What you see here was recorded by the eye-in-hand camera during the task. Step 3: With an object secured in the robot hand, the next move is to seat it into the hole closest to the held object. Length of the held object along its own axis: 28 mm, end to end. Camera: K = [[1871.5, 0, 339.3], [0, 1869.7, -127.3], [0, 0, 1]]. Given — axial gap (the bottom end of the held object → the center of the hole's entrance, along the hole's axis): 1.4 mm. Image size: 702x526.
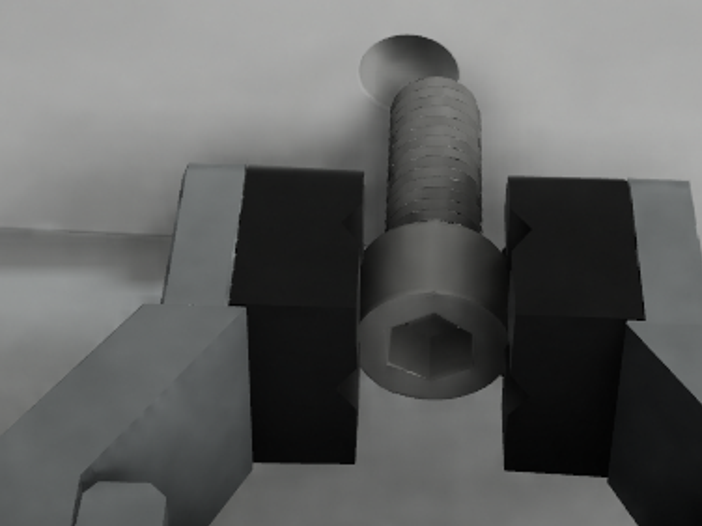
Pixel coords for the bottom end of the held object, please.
[435, 111]
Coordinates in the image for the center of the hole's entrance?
[408, 74]
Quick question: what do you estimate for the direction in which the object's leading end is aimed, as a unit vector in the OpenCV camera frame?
[0.05, -0.57, 0.82]
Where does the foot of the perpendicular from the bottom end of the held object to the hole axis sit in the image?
[408, 84]
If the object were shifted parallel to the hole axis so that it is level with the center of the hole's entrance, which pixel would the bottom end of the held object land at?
[436, 101]
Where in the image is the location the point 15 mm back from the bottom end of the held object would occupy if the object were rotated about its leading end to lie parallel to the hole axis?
[431, 226]
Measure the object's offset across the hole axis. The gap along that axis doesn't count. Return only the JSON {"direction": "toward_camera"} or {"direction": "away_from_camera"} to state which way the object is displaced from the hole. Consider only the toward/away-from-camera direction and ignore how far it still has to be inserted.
{"direction": "away_from_camera"}
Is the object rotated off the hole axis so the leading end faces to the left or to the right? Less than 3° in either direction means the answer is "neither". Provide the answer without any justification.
neither
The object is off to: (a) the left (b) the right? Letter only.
b
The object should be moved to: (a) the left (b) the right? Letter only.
a
